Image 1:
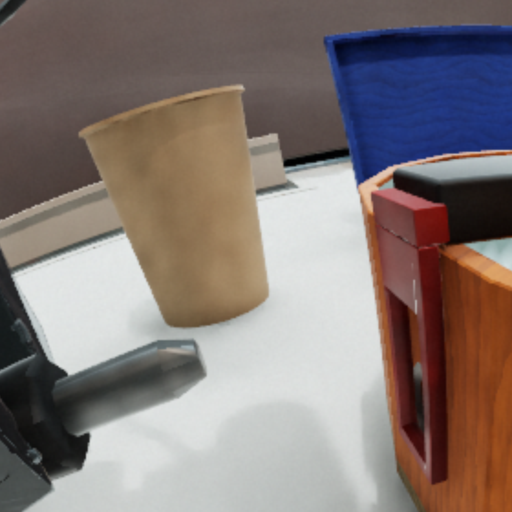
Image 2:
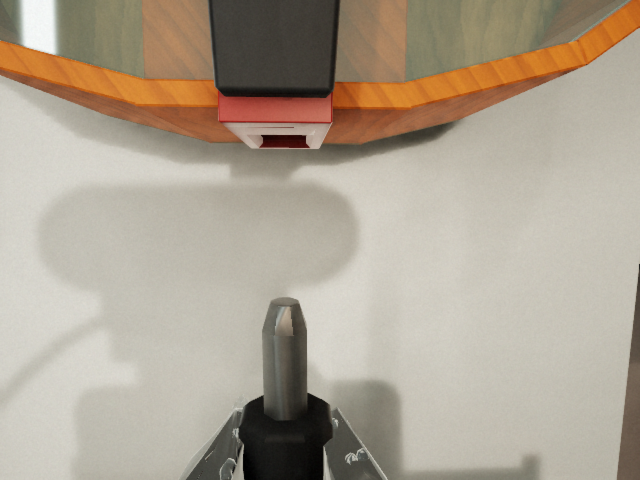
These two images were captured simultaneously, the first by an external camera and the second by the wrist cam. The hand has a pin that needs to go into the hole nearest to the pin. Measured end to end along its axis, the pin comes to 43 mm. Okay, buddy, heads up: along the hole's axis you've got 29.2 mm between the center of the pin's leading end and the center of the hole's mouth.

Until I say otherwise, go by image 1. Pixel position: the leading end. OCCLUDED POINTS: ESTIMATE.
(201, 357)

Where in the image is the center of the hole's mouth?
(409, 377)

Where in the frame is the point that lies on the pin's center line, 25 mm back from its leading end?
(44, 418)

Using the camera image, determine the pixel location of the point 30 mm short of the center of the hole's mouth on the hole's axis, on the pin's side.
(219, 428)

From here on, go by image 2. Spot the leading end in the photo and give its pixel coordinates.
(284, 301)

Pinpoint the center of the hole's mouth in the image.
(282, 141)

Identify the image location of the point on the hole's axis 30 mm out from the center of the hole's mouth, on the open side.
(283, 290)

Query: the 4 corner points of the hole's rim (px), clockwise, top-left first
(249, 134), (309, 135), (307, 146), (261, 146)

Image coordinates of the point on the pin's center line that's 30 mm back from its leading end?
(286, 451)

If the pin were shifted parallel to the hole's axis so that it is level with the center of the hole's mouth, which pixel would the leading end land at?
(282, 135)

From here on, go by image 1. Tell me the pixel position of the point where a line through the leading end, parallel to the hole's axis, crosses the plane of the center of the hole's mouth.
(403, 305)

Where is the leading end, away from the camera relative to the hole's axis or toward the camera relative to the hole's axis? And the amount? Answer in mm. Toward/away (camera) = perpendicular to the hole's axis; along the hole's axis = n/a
toward, 6.3 mm

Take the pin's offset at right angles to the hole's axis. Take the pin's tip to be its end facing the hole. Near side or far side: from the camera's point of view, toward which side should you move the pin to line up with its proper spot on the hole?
Far side

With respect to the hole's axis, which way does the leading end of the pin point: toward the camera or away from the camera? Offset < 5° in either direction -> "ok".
ok
